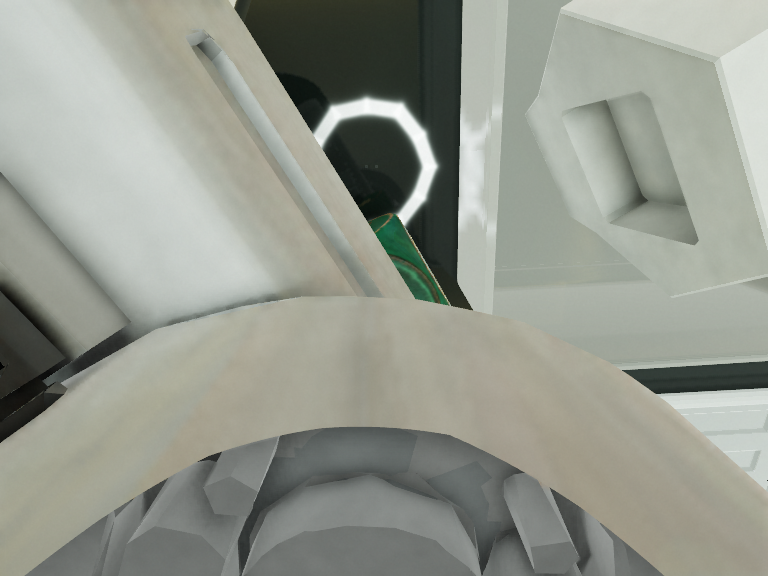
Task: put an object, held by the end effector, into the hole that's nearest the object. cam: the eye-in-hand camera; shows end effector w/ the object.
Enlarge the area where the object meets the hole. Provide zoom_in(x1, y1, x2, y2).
zoom_in(338, 0, 768, 430)
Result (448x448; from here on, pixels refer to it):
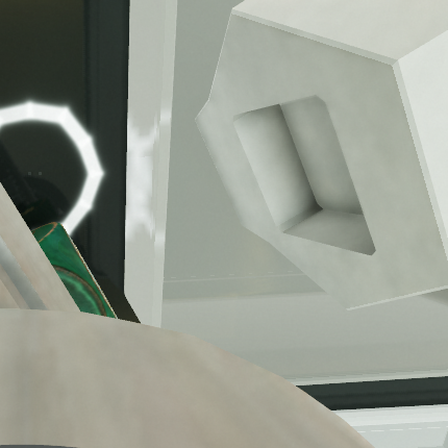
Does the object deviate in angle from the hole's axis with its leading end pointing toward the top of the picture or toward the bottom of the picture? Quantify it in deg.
0°
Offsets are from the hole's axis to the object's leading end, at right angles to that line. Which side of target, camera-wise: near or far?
Far.
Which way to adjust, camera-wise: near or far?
Near.
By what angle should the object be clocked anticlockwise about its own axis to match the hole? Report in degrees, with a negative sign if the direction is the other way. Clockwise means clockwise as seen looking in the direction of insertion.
-1
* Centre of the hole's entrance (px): [295, 178]
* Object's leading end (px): [92, 276]
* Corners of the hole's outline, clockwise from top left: [229, 116], [322, 92], [378, 258], [278, 231]
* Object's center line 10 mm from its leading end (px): [70, 289]
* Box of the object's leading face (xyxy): [60, 220, 125, 331]
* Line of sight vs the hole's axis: 63°
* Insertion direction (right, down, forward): [0.85, -0.50, -0.13]
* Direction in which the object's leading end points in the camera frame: [0.85, -0.50, -0.13]
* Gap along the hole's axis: 77 mm
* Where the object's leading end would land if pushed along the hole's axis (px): [278, 166]
